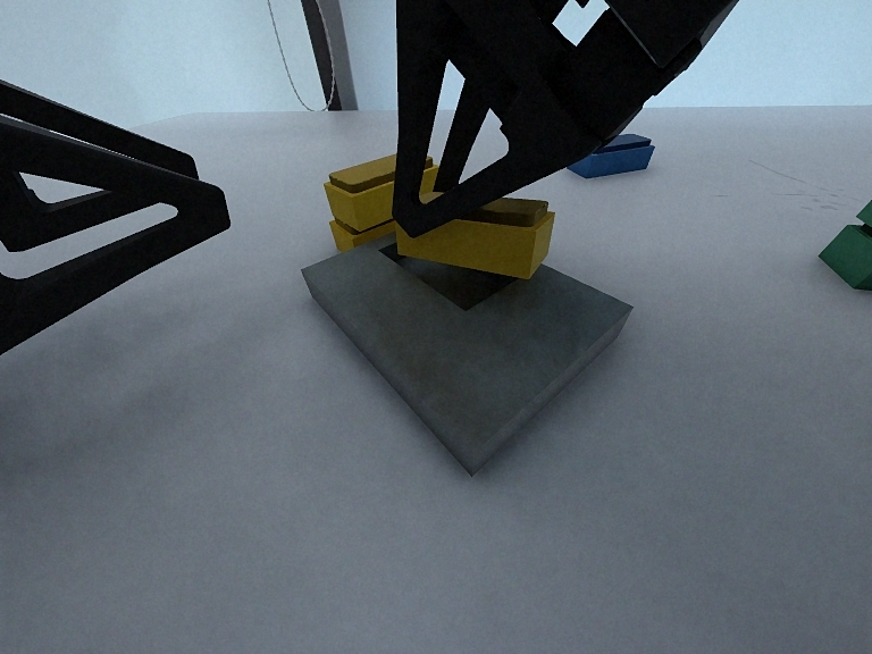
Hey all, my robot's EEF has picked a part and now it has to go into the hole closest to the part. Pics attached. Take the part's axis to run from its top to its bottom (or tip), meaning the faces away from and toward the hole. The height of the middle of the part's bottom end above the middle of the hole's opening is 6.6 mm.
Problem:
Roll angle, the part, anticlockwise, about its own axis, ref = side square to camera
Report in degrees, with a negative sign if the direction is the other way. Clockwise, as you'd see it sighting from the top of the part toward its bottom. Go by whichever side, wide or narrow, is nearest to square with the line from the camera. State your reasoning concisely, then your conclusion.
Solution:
Across its bottom, its midline runs from [415, 245] to [539, 266]
Square to the camera, that would run from [405, 253] to [540, 255]
So it's rolled about 24° clockwise
=> -24

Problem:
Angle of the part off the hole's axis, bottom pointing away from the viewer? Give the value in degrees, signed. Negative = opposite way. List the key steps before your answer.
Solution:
If it were straight, the part would be seen about 59° from end-on
It's seen about 70° from end-on
Its top leans 70 - 59 = 11° away from the viewer, so its bottom points toward the viewer
=> -11

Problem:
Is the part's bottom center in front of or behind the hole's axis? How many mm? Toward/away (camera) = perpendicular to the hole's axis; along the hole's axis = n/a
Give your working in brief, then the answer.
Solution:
Bottom at [471, 254], hole at [444, 262]
Gap along the axis ≈ 6.6 mm
Pushed straight in, it lands at [471, 266]
Its miss has a component of 4.8 px toward the viewer
Scale that way ≈ 1.11 px/mm
Offset = 4.8 / 1.11 = 4.3 mm
=> in front, 4.3 mm

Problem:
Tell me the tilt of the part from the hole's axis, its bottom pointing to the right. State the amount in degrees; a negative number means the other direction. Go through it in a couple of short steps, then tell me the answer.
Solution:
Bottom at [471, 254]
10 mm back along its center line: [472, 233]
If it were straight, that would be at [472, 235]
The difference has a component of 0.4 px to the right
At about 2.21 px/mm, that's 0.4 / 2.21 = 0.2 mm
Its top leans asin(0.2 / 10) = 1° that way, so its bottom points to the left
=> -1

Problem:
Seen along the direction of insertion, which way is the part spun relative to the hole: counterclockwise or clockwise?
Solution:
It's spun counterclockwise.
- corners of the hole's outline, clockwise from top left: [377, 250], [430, 227], [522, 275], [465, 311]
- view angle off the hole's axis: 58°
